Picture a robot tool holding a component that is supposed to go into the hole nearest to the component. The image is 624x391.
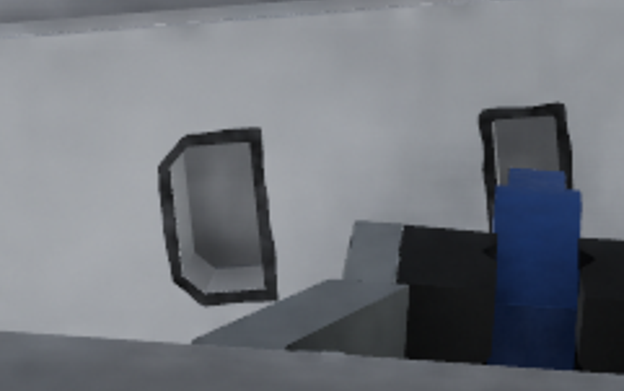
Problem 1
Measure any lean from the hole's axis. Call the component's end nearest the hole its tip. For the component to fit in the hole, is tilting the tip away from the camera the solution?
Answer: Yes
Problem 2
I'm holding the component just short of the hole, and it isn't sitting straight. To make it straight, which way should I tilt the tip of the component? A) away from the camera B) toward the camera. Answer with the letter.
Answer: A
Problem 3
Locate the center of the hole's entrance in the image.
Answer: (529, 197)
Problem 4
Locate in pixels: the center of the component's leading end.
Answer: (531, 246)
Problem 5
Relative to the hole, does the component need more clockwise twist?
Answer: No.
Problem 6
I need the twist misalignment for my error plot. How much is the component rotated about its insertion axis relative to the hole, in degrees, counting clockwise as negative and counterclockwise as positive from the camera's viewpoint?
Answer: -8.3°
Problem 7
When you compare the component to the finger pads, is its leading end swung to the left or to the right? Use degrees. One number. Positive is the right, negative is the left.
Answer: 0.5
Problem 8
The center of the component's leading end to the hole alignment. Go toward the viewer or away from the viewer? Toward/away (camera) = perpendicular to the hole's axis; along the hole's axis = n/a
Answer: toward
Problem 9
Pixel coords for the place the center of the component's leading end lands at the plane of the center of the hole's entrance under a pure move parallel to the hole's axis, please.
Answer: (530, 210)
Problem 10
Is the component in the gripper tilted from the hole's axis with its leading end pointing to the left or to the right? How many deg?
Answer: 0.6° right
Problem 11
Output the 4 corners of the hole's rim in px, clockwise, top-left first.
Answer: (491, 120), (556, 115), (567, 273), (503, 277)
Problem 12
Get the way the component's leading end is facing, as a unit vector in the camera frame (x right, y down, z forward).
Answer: [0.01, -0.22, 0.98]
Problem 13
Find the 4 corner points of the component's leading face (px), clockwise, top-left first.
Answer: (509, 167), (565, 171), (553, 323), (497, 319)
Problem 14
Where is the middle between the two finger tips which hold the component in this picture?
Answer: (530, 294)
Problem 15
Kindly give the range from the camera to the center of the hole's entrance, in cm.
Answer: 21.5 cm
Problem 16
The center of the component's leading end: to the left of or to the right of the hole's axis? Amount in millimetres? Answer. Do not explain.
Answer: 0.1 mm right
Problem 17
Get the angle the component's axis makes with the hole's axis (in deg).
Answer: 3.5
